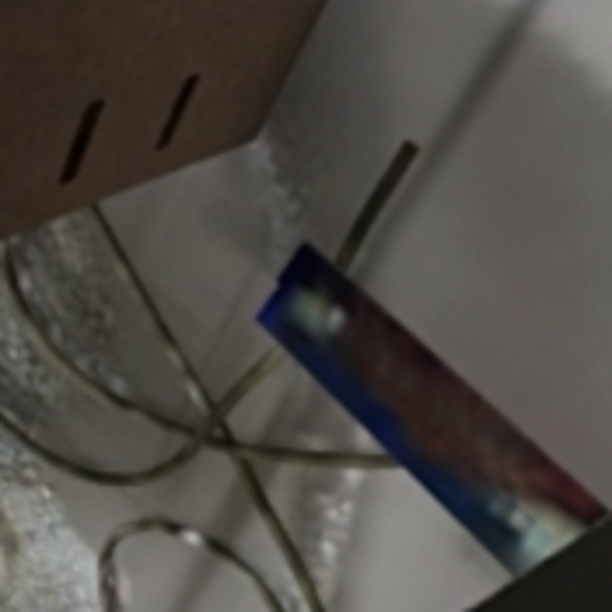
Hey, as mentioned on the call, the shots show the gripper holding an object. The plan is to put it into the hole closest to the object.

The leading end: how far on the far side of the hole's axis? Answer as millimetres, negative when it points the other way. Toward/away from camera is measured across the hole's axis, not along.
-1.5
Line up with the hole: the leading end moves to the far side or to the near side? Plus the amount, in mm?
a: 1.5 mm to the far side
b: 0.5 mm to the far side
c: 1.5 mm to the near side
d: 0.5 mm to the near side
a
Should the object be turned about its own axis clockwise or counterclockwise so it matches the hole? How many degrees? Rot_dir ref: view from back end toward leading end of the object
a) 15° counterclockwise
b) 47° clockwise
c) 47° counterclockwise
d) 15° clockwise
a
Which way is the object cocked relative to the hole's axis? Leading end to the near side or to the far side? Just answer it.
Far side
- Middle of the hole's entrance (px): (80, 142)
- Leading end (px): (280, 279)
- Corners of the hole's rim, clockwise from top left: (87, 102), (107, 96), (75, 180), (56, 187)
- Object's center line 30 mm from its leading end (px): (471, 458)
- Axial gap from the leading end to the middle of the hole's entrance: 32.1 mm
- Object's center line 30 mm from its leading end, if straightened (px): (488, 442)
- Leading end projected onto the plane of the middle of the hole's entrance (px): (85, 127)
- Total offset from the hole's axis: 2.3 mm
